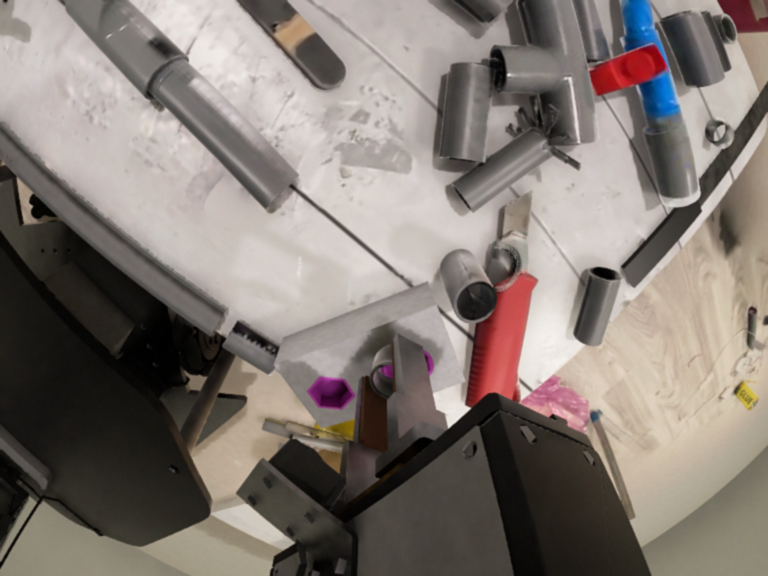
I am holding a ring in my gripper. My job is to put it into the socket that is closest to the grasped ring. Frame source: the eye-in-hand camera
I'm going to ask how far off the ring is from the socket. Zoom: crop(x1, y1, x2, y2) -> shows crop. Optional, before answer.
crop(320, 290, 440, 410)
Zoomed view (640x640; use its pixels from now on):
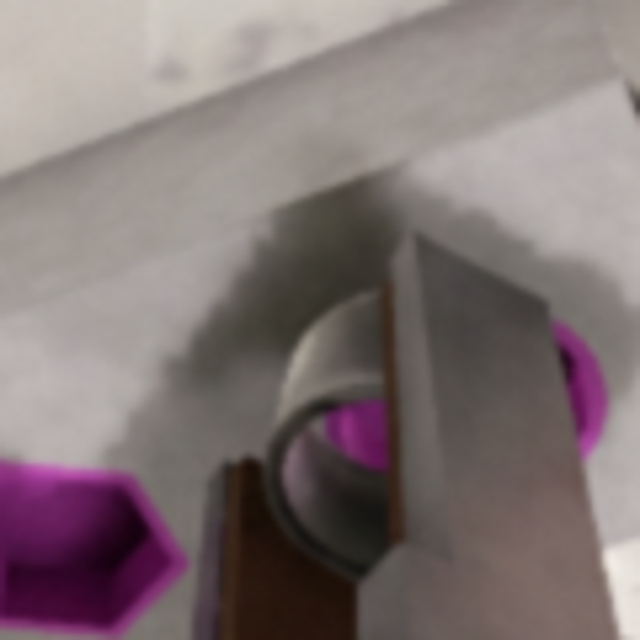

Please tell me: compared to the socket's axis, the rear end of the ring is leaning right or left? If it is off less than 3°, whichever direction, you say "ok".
Left

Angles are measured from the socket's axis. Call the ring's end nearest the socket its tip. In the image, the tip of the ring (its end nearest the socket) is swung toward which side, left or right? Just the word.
right

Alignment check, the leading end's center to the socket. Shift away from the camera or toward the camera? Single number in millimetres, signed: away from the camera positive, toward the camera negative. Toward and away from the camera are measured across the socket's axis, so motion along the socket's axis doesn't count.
16.5

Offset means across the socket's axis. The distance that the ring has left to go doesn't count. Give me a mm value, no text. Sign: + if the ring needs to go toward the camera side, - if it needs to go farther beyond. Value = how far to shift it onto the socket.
-16.5

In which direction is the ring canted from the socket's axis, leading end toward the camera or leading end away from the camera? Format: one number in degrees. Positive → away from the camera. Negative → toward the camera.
5

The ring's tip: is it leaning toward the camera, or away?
away
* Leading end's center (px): x=410, y=389
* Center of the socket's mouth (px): x=464, y=416
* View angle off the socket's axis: 39°
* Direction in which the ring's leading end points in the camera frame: [0.16, -0.37, 0.91]
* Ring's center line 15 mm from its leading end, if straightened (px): x=422, y=481
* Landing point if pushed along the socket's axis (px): x=399, y=310
